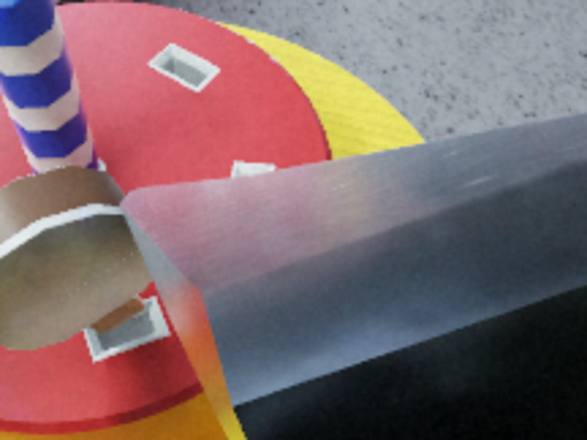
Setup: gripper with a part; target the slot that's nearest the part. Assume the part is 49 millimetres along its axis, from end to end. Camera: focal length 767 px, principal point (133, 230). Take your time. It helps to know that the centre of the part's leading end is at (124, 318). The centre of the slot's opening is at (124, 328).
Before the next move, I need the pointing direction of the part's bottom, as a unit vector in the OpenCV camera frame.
[0.28, 0.33, 0.90]

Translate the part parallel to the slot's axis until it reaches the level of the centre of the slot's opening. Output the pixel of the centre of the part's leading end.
(126, 324)

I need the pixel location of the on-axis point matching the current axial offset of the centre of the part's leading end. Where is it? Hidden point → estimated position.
(122, 321)

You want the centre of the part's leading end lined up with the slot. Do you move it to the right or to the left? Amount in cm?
left, 0.05 cm

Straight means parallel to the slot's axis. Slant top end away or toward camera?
away

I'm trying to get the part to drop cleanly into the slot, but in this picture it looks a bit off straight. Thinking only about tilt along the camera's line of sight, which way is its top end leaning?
Toward the camera

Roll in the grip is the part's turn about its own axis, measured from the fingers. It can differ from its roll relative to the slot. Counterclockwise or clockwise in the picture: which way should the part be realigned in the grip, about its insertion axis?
clockwise

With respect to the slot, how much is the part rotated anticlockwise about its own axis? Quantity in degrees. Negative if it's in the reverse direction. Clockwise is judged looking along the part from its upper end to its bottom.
8

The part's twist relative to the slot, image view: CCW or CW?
CCW

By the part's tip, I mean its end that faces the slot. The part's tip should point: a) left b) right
a
